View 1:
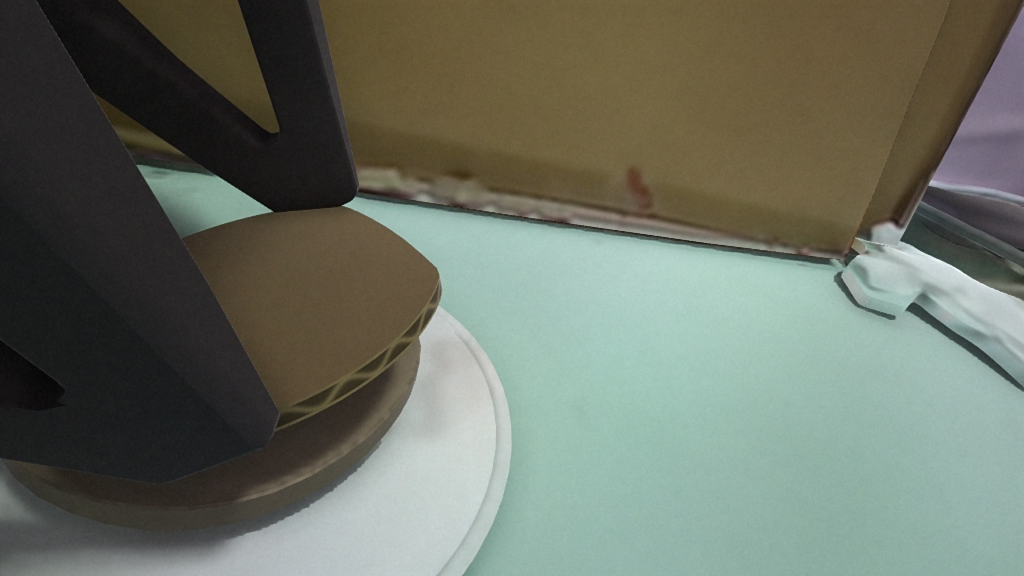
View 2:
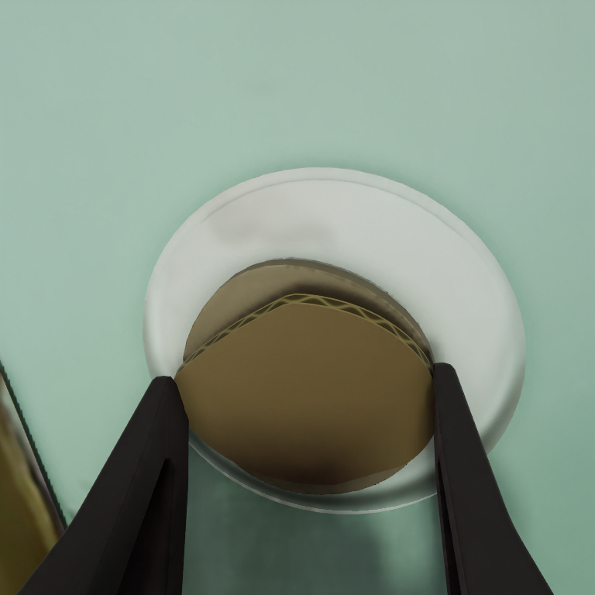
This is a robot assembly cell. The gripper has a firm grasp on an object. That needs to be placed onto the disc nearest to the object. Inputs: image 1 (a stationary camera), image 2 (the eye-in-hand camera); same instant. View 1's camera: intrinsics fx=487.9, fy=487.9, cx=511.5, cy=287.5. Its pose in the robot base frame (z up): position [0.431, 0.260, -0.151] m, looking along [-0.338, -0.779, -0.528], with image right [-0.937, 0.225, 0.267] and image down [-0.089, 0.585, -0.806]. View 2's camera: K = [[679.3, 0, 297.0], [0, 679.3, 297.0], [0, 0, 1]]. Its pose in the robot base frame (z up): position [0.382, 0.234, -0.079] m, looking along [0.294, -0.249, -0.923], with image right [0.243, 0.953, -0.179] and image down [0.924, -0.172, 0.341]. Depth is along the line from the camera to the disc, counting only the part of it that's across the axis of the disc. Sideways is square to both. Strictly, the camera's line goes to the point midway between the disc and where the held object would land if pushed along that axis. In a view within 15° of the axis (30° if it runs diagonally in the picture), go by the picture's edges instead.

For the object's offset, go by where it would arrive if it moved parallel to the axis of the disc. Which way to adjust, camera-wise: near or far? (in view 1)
Far.
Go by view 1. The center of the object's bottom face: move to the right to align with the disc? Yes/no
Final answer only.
no
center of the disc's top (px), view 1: (243, 343)
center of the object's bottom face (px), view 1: (261, 302)
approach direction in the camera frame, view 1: [-0.27, 0.81, 0.53]
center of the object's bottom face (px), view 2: (305, 394)
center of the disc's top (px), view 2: (307, 386)
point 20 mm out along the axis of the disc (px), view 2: (289, 434)
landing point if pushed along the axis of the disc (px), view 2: (312, 372)
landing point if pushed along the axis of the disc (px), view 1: (261, 353)
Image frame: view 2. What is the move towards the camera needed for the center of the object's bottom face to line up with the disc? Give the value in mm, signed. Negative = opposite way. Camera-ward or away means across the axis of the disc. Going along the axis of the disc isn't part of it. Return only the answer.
-4
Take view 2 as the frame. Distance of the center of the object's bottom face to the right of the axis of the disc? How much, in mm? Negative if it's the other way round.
0
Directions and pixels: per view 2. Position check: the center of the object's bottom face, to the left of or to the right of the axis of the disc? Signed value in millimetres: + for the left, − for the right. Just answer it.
0
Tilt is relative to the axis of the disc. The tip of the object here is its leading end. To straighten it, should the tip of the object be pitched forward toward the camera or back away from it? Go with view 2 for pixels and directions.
The tip should be pitched back away from the camera.
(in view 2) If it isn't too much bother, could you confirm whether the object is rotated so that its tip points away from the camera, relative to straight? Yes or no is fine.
No
